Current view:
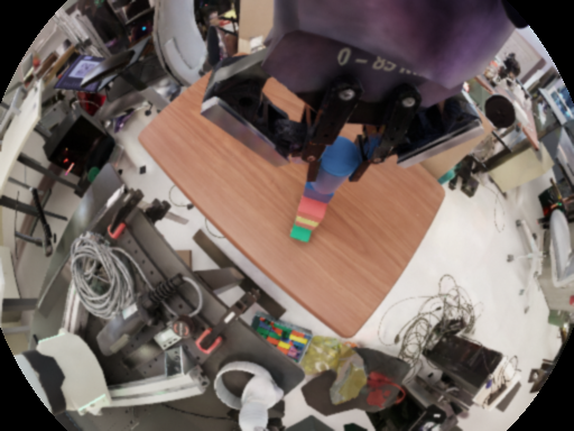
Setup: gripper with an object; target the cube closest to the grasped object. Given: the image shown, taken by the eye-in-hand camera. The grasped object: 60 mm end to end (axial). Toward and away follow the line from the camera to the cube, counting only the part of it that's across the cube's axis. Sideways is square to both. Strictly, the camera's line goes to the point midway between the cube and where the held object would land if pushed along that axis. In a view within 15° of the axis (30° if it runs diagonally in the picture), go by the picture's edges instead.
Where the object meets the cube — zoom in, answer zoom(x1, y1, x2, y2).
zoom(280, 100, 400, 220)
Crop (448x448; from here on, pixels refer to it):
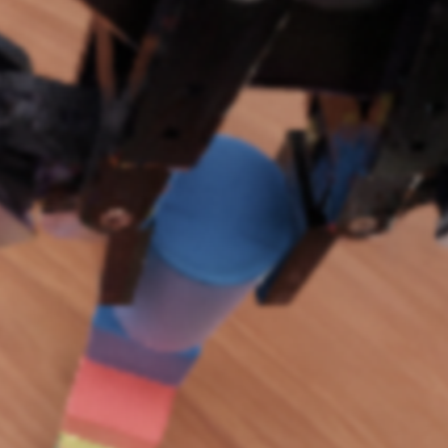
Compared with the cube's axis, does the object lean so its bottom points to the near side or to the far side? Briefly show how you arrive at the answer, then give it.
If it were straight, the object would be seen about 24° from end-on
It's seen about 18° from end-on
Its top leans 24 - 18 = 6° to the near side, so its bottom points to the far side
So: far side
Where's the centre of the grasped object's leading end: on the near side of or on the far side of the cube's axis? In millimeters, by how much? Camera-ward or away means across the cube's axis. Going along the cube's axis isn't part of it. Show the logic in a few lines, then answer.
Bottom at [169, 294], cube at [160, 291]
Gap along the axis ≈ 7.8 mm
Pushed straight on, it lands at [164, 305]
Its miss has a component of 11.2 px to the near side
Scale that way ≈ 3.45 px/mm
Offset = 11.2 / 3.45 = 3.2 mm
So: near side, 3.2 mm
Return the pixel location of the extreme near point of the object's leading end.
[146, 347]
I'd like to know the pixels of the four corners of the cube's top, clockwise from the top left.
[121, 227], [226, 261], [200, 359], [90, 324]
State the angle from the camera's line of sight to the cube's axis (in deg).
24°
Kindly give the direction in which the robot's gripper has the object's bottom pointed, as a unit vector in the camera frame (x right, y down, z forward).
[0.02, 0.09, 1.00]
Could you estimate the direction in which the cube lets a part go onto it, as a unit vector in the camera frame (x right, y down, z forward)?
[0.01, 0.22, 0.98]
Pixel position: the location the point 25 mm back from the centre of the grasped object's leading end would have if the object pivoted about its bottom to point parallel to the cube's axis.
[186, 252]
